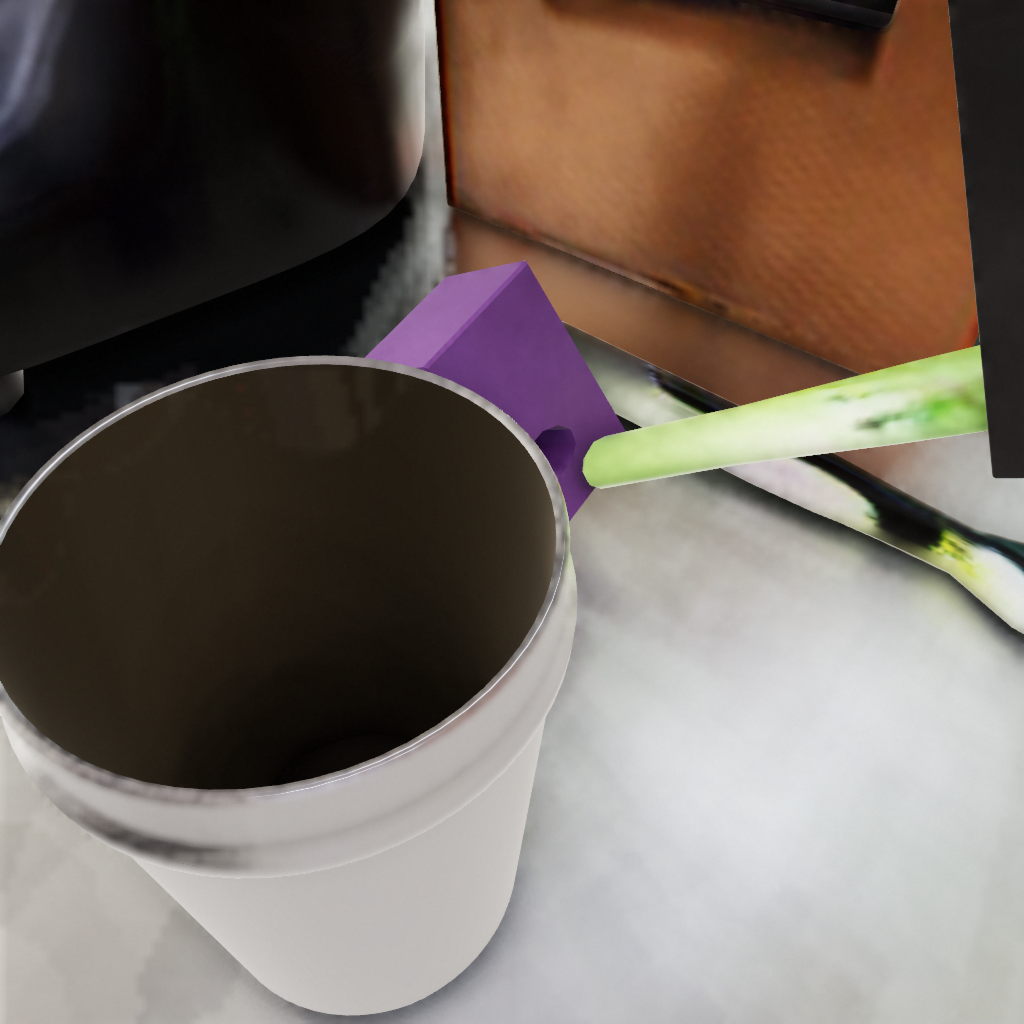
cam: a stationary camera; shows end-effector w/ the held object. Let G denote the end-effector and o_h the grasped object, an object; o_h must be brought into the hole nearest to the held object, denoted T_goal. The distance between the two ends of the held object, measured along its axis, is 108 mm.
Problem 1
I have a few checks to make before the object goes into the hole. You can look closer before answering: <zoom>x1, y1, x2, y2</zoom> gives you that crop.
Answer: <zoom>430, 260, 820, 650</zoom>
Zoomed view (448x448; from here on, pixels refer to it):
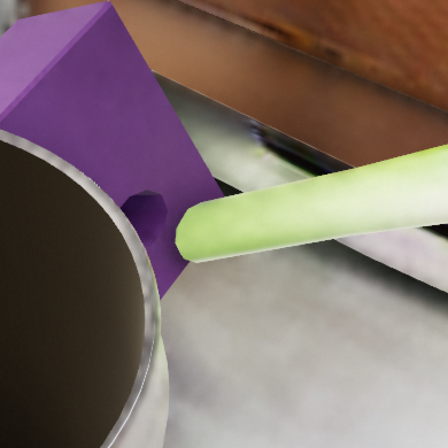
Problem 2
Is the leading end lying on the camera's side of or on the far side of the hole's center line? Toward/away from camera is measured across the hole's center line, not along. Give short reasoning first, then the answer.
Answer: Leading end at (188, 234), hole at (139, 222)
Gap along the axis ≈ 3.8 mm
Pushed straight in, it lands at (170, 233)
Its miss has a component of 31.1 px away from the camera
Scale that way ≈ 4.74 px/mm
Offset = 31.1 / 4.74 = 6.6 mm
Final answer: Far side
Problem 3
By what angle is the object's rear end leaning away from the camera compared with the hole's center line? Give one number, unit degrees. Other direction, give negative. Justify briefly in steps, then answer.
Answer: If it were straight, the object would be seen about 46° from end-on
It's seen about 53° from end-on
Its rear end leans 53 - 46 = 7° away from the camera, so its leading end points towards the camera
Final answer: +7
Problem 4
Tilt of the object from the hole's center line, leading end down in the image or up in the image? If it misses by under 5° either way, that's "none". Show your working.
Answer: Leading end at (188, 234)
30 mm back along its center line: (366, 199)
If it were straight, that would be at (355, 239)
The difference has a component of 40.4 px up in the image
At about 7.66 px/mm, that's 40.4 / 7.66 = 5.3 mm
Its rear end leans asin(5.3 / 30) = 10° that way, so its leading end points down in the image
Final answer: Down
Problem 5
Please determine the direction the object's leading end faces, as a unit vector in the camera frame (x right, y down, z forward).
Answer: [-0.73, 0.12, 0.68]
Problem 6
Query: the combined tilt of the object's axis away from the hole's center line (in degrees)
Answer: 12°
